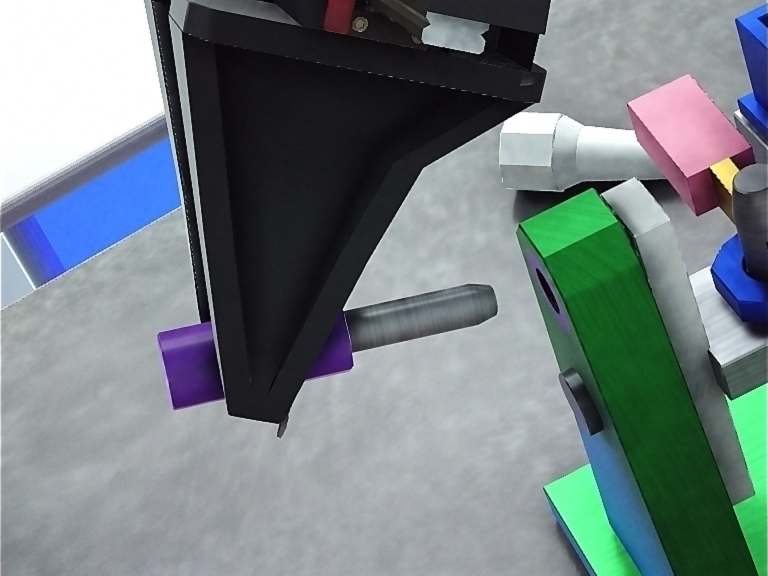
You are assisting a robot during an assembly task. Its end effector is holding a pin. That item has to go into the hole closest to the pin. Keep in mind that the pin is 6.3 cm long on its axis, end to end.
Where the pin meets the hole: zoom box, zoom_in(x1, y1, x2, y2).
zoom_in(320, 200, 580, 460)
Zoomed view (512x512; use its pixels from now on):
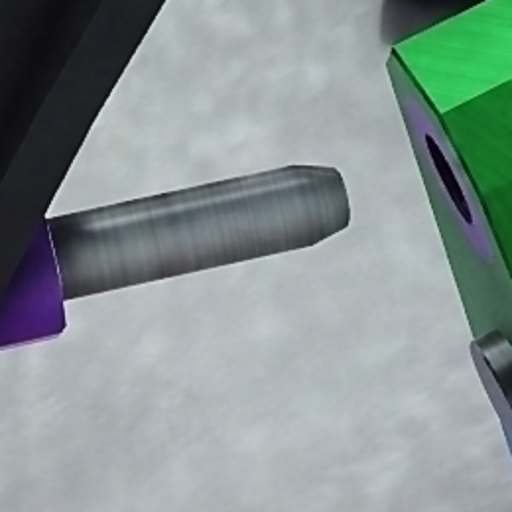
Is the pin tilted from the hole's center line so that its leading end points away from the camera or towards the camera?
away
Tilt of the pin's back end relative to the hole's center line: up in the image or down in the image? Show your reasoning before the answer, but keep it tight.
Leading end at [342, 196]
30 mm back along its center line: [37, 263]
If it were straight, that would be at [63, 341]
The difference has a component of 80.5 px up in the image
At about 10.55 px/mm, that's 80.5 / 10.55 = 7.6 mm
Its back end leans asin(7.6 / 30) = 15° that way, so its leading end points down in the image
Answer: up
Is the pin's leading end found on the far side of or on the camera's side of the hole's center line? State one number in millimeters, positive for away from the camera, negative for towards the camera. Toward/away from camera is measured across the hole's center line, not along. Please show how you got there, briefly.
Leading end at [342, 196], hole at [450, 179]
Gap along the axis ≈ 10.2 mm
Pushed straight in, it lands at [436, 147]
Its miss has a component of 2.0 px towards the camera
Scale that way ≈ 1.4 px/mm
Offset = 2.0 / 1.4 = 1.4 mm
Answer: -1.4
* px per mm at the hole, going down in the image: 10.4
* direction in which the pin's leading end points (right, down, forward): [0.97, -0.21, 0.14]
